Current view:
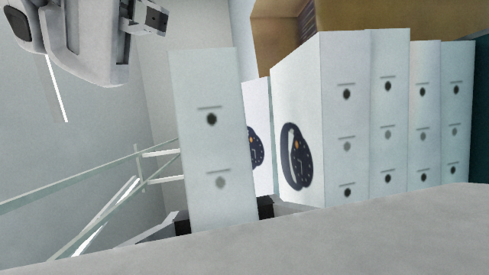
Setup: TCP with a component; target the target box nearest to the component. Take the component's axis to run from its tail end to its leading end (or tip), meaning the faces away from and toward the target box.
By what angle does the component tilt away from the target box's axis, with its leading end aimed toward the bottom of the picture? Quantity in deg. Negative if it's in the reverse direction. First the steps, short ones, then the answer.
Leading end at [245, 182]
30 mm back along its center line: [204, 190]
If it were straight, that would be at [204, 190]
The difference has a component of 0.2 px toward the top of the picture
At about 1.44 px/mm, that's 0.2 / 1.44 = 0.1 mm
Its tail end leans asin(0.1 / 30) = 0° that way
=> 0
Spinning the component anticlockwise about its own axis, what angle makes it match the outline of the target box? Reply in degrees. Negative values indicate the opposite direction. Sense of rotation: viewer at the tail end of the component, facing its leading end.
-8
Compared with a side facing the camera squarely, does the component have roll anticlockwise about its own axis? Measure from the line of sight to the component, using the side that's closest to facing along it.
No
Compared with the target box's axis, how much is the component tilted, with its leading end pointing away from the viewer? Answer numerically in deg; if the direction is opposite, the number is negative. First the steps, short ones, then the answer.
If it were straight, the component would be seen about 83° from end-on
It's seen about 84° from end-on
Its tail end leans 84 - 83 = 1° away from the viewer, so its leading end points toward the viewer
=> -1
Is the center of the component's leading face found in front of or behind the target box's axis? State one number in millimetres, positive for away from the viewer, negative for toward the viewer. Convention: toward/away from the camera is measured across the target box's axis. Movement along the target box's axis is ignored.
-6.7
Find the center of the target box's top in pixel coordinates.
[293, 156]
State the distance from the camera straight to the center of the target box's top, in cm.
14.8 cm
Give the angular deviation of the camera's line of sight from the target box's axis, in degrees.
66°
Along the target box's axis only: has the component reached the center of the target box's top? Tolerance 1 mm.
No
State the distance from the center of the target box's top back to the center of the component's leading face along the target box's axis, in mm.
44.6 mm
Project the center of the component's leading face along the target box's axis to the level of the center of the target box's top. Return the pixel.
[300, 173]
